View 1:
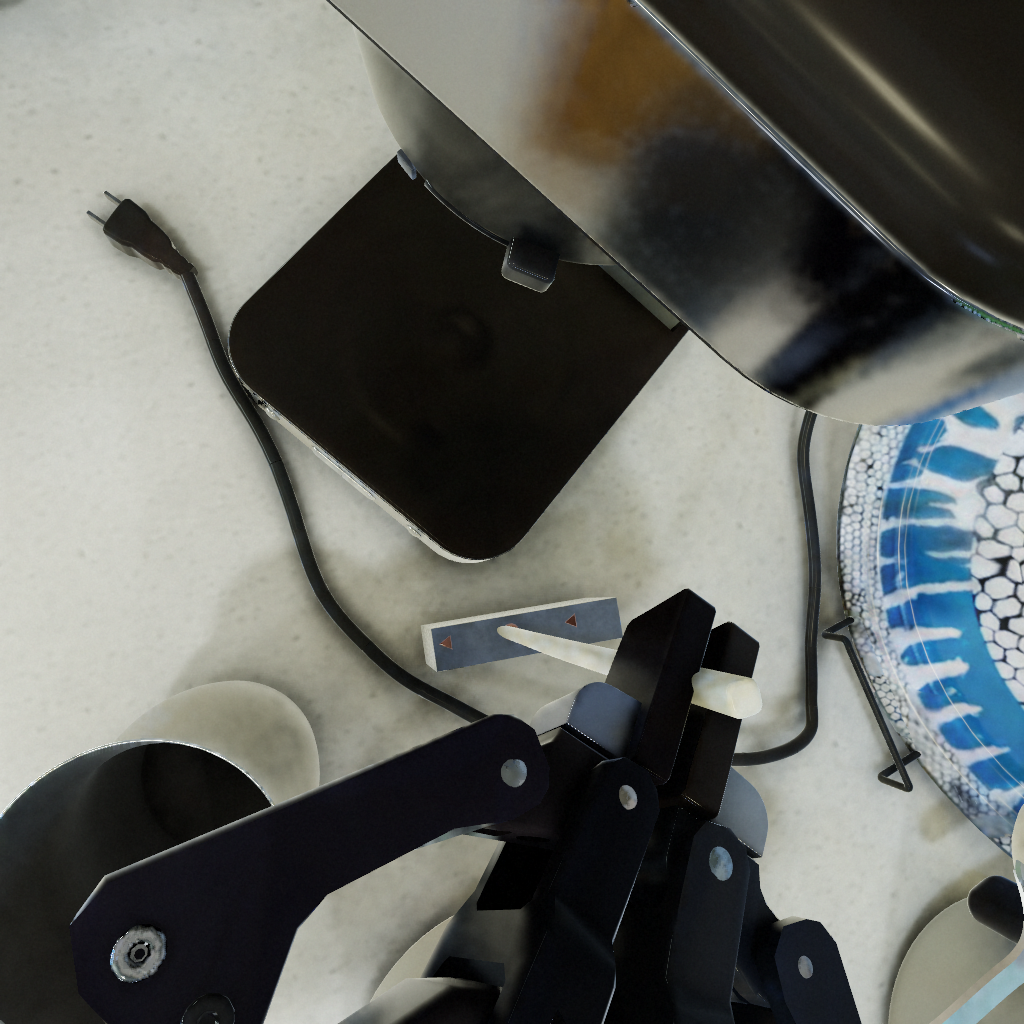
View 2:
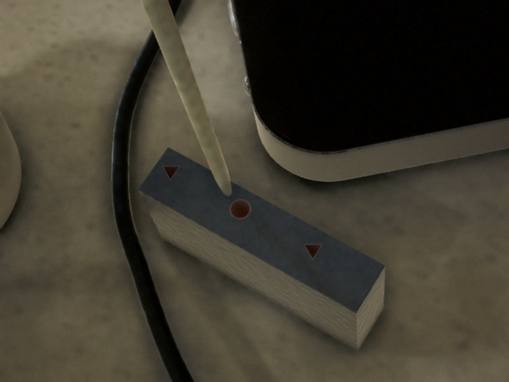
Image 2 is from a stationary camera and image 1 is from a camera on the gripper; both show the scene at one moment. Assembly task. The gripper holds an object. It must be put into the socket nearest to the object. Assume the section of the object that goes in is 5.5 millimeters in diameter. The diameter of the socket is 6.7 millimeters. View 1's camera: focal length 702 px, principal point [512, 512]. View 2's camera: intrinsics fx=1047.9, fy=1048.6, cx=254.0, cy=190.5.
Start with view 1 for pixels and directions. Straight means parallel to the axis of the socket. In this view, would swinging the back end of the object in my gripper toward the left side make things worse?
Yes

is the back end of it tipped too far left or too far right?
left

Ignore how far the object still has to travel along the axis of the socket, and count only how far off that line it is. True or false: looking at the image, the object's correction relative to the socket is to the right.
True

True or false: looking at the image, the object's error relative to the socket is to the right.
False

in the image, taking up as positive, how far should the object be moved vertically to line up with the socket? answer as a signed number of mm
-1.0 mm
